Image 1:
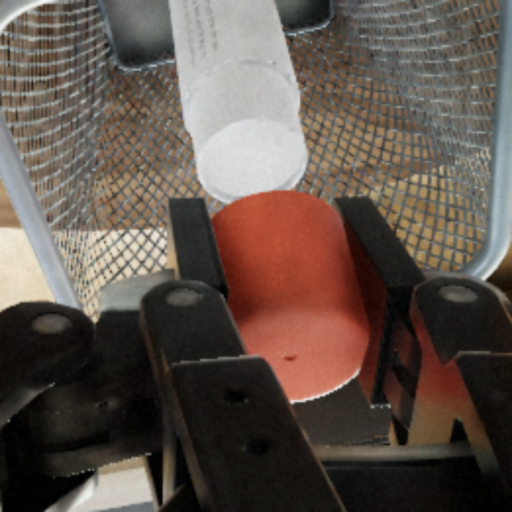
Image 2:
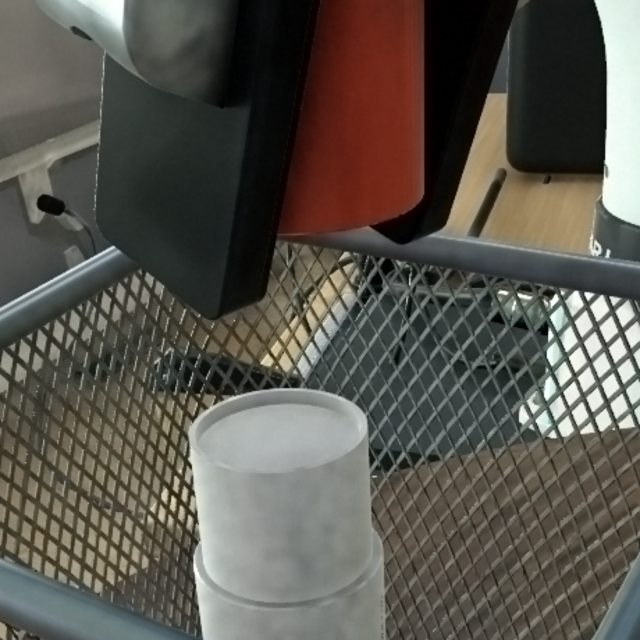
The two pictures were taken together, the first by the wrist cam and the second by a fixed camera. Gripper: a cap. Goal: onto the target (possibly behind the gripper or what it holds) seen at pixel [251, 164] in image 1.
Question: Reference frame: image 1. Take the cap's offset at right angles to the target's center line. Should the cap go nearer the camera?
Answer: No
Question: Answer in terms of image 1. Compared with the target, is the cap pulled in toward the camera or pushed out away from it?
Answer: Pulled in
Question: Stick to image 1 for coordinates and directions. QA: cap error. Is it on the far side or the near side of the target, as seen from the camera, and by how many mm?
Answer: Near side, 6.2 mm
